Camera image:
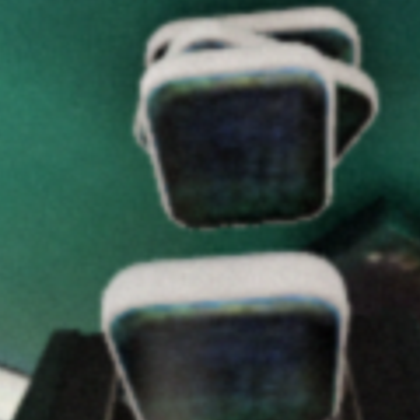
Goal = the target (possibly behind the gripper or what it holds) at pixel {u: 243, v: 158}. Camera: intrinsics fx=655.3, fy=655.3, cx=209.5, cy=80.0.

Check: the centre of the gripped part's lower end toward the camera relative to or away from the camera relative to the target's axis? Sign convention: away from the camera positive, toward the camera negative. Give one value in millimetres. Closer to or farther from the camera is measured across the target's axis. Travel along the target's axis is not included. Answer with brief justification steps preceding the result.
Leading end at (229, 317), target at (243, 158)
Gap along the axis ≈ 30.6 mm
Pushed straight on, it lands at (222, 183)
Its miss has a component of 23.7 px away from the camera
Scale that way ≈ 3.2 px/mm
Offset = 23.7 / 3.2 = 7.4 mm
=> 7.4
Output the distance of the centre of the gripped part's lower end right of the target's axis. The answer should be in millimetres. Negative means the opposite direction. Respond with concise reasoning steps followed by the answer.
Leading end at (229, 317), target at (243, 158)
Gap along the axis ≈ 30.6 mm
Pushed straight on, it lands at (222, 183)
Its miss has a component of 22.9 px left
Scale that way ≈ 4.81 px/mm
Offset = 22.9 / 4.81 = 4.8 mm
=> -4.8
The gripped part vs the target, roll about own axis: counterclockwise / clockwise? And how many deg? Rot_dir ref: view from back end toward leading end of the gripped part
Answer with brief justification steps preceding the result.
Across its leading end, its midline runs from (143, 323) to (316, 311)
Matched to the target, that would run from (143, 324) to (316, 310)
So it's rolled about 1° clockwise
=> clockwise, 1 degree
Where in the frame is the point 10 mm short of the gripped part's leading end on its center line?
(231, 373)
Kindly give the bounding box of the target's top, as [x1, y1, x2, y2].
[141, 66, 334, 231]
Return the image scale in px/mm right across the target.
4.9
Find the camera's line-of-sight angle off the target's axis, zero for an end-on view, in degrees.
48 degrees
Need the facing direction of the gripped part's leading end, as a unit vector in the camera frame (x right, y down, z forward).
[-0.02, -0.65, 0.76]
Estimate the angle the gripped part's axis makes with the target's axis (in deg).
1 degree
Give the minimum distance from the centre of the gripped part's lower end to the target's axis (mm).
8.8 mm
